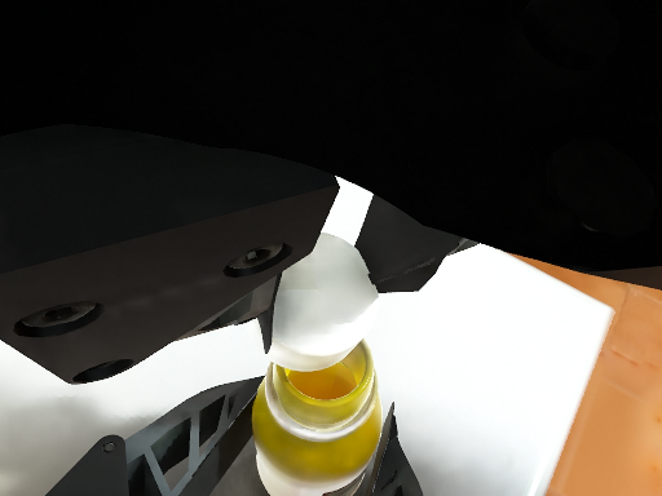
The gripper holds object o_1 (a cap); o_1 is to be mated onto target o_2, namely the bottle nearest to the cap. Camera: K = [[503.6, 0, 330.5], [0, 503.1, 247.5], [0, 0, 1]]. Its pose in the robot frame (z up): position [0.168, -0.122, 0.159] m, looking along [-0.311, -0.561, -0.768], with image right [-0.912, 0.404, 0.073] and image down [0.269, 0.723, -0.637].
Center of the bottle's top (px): (321, 357)
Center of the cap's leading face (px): (304, 310)
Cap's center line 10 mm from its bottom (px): (311, 298)
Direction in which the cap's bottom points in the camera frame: [-0.20, 0.42, 0.89]
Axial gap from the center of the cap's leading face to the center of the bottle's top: 0.89 cm
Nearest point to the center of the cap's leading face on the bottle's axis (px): (324, 340)
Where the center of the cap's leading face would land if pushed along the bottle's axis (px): (303, 328)
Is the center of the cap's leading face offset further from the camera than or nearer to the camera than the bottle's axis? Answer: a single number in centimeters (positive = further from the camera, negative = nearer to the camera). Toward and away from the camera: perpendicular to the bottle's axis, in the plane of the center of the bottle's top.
0.82
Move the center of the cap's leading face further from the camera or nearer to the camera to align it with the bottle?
Nearer
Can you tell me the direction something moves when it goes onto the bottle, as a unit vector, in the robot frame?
[0.00, 0.00, -1.00]
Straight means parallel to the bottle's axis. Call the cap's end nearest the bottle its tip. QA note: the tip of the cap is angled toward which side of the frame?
Left
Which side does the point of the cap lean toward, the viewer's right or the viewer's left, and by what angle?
The viewer's left, 8°
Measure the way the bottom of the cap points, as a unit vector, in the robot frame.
[0.02, -0.28, -0.96]
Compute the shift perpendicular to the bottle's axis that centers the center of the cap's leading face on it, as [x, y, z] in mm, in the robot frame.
[-1.2, 9.9, 0.0]
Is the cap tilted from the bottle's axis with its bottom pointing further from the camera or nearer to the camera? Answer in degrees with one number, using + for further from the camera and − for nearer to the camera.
14
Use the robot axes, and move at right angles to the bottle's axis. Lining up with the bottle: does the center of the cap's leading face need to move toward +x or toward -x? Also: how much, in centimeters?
0.12 cm -x
